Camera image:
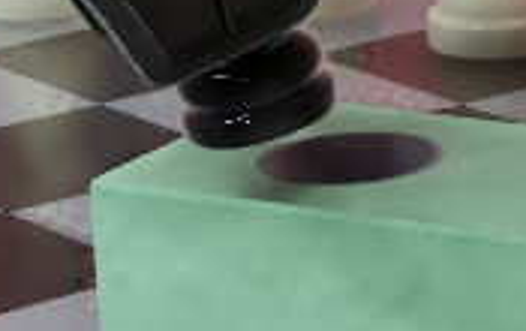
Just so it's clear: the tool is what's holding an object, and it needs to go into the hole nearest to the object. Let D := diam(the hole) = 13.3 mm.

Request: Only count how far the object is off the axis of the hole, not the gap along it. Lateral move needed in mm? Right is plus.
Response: 6 mm
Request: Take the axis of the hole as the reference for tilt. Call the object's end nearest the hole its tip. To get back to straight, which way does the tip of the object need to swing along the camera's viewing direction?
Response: Toward the camera
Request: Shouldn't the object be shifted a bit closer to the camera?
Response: No
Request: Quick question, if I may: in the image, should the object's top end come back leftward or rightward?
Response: It should come back 11.7° rightward.
